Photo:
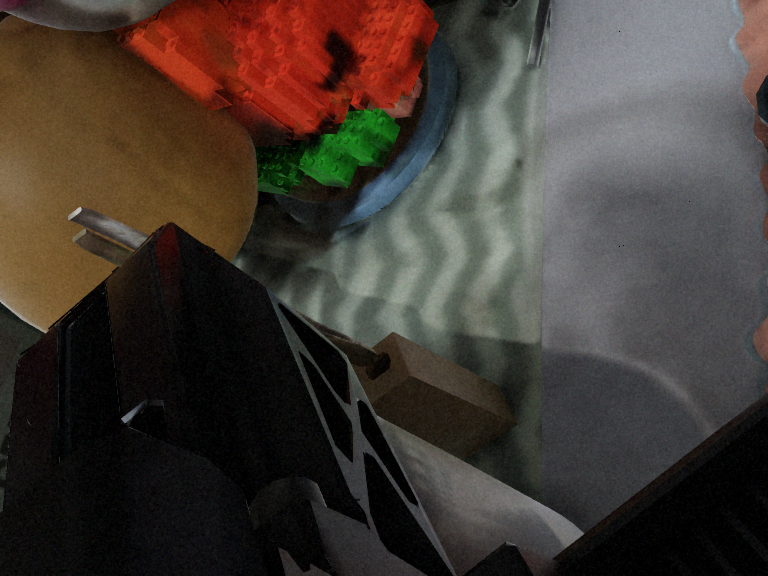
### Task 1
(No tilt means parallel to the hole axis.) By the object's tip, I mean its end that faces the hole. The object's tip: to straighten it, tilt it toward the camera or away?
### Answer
Toward, by 12°.
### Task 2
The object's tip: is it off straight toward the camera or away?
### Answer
Away, by 12°.
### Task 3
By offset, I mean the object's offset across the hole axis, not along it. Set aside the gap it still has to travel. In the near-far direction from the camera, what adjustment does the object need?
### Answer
Move it nearer the camera.
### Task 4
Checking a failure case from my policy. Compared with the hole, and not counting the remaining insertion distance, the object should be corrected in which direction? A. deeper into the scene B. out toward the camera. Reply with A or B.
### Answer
B
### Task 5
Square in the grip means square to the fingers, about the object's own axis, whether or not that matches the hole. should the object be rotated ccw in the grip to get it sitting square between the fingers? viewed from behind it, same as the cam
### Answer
yes
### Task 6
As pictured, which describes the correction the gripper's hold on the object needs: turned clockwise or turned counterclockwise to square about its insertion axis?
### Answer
It needs to be turned counterclockwise.
